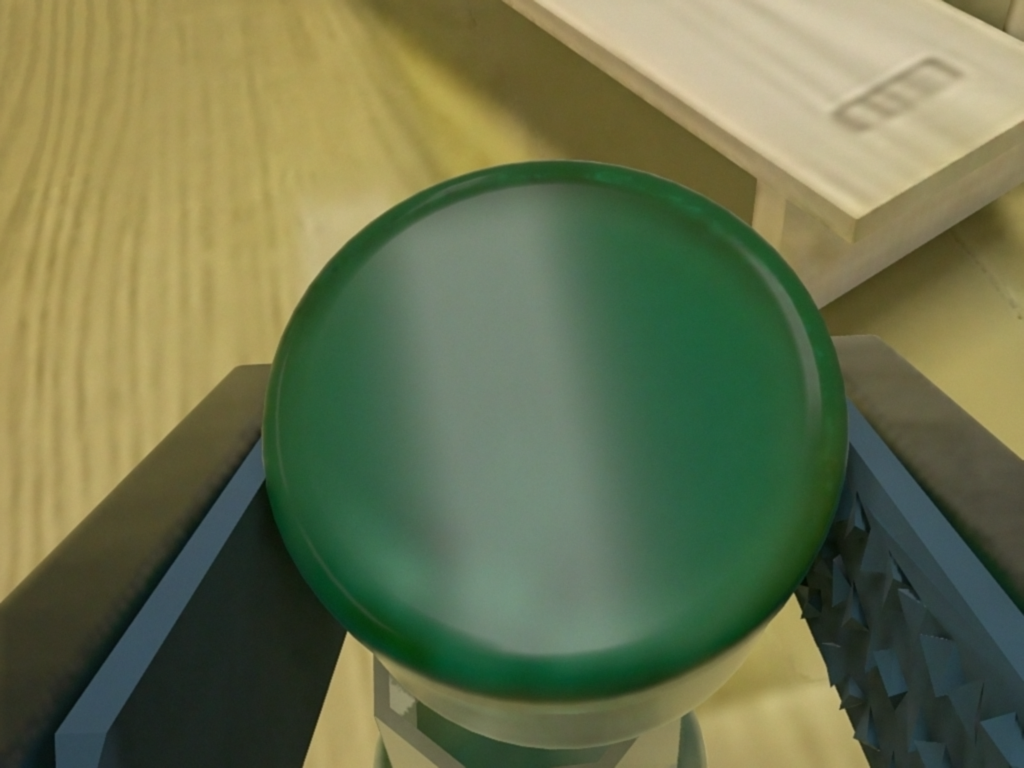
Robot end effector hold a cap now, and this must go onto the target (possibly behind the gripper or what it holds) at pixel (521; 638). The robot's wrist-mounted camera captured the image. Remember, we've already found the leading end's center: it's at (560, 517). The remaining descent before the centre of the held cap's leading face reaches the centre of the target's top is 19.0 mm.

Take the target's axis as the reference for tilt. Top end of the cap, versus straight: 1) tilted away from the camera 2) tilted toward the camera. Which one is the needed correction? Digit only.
1
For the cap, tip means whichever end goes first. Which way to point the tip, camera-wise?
Toward the camera.
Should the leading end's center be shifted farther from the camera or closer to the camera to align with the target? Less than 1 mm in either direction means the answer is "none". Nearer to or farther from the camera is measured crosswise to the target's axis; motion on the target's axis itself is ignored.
none
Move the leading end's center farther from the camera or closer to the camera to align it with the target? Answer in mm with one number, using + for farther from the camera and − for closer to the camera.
0.6
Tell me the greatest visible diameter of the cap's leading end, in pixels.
449
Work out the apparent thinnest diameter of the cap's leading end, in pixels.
429
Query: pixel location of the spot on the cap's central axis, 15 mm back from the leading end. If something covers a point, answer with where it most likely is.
(553, 445)
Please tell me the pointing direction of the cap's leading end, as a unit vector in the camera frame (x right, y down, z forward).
[0.06, 0.42, 0.91]
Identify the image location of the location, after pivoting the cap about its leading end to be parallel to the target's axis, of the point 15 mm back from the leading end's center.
(551, 388)
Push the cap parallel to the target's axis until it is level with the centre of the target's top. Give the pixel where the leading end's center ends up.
(568, 640)
